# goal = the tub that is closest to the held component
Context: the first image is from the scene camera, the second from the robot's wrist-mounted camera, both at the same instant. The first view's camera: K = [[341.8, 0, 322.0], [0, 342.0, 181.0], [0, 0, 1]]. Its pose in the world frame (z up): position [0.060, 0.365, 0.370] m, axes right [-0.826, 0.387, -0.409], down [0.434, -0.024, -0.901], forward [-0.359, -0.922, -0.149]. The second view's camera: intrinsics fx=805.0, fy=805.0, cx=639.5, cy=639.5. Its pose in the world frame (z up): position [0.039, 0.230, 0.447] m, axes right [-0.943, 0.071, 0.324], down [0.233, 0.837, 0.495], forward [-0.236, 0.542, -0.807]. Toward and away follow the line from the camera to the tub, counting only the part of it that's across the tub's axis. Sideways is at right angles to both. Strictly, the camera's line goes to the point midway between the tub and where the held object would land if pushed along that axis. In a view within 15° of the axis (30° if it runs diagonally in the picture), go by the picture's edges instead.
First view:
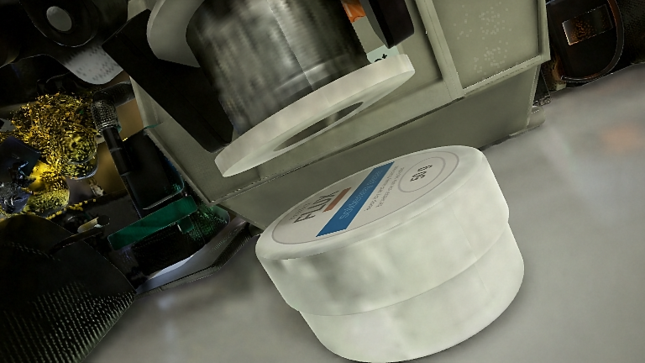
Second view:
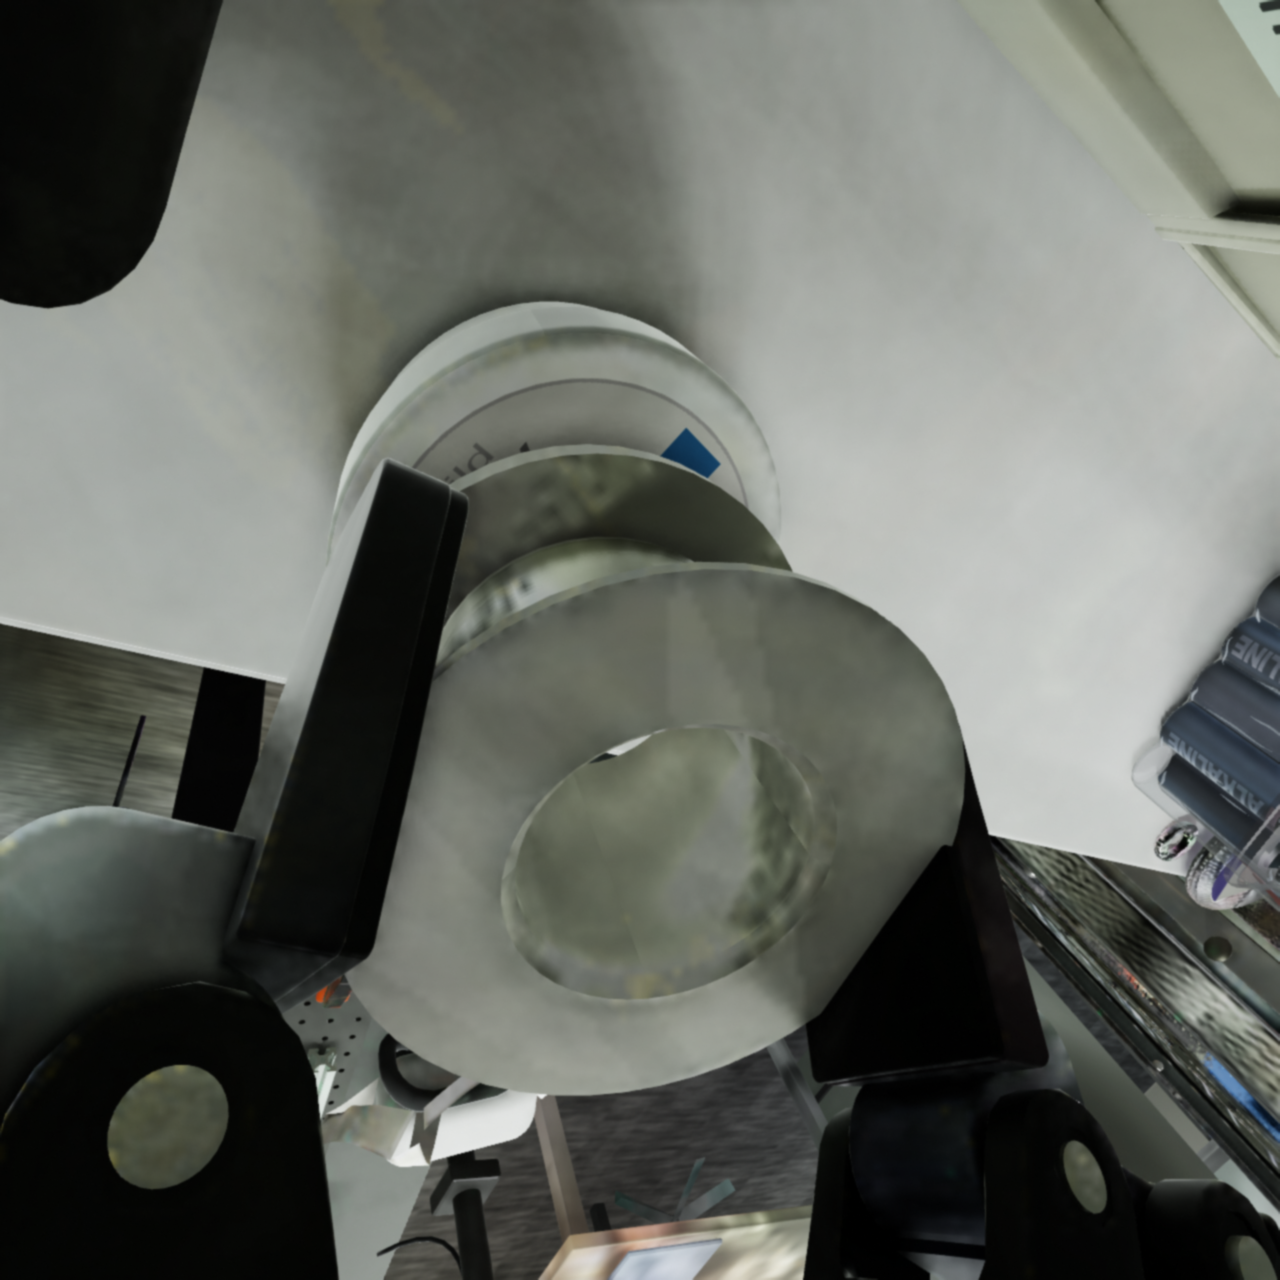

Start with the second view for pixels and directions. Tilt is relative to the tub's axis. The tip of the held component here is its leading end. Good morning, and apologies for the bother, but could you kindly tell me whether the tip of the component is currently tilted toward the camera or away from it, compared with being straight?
Away

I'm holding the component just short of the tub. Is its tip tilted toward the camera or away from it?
Away from the camera.
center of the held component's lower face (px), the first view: (318, 127)
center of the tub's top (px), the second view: (575, 577)
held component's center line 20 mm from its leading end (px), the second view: (632, 763)
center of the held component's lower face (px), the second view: (584, 671)
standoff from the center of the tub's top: 20.5 mm
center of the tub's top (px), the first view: (360, 190)
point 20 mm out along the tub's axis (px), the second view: (618, 650)
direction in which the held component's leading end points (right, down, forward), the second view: [-0.29, -0.41, 0.87]
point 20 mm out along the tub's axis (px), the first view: (330, 123)
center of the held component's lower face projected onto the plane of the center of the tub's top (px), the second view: (545, 593)
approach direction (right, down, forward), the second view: [-0.32, -0.49, 0.81]
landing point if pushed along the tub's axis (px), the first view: (349, 198)
